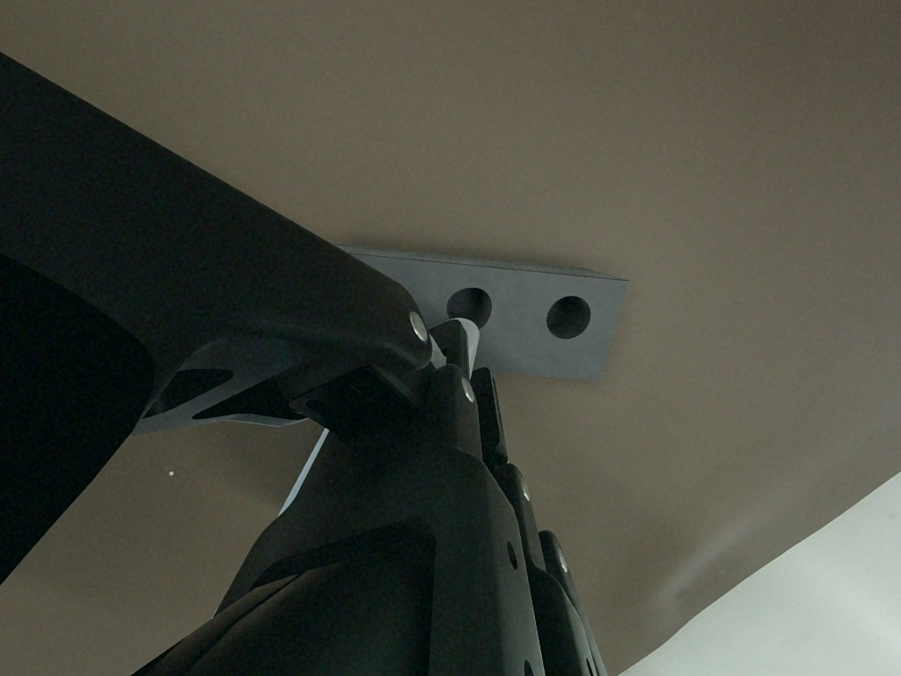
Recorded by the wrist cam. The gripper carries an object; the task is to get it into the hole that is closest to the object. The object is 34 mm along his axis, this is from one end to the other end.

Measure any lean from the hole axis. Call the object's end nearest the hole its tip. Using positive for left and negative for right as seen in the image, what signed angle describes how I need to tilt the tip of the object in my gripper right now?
15°
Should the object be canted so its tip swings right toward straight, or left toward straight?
Left
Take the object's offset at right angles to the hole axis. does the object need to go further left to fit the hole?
no
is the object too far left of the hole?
yes
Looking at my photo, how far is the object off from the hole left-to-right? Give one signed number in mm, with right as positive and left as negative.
-7.1 mm
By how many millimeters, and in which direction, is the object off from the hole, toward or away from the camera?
7.5 mm away from the camera
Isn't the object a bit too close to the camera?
No
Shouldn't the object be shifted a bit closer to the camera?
Yes
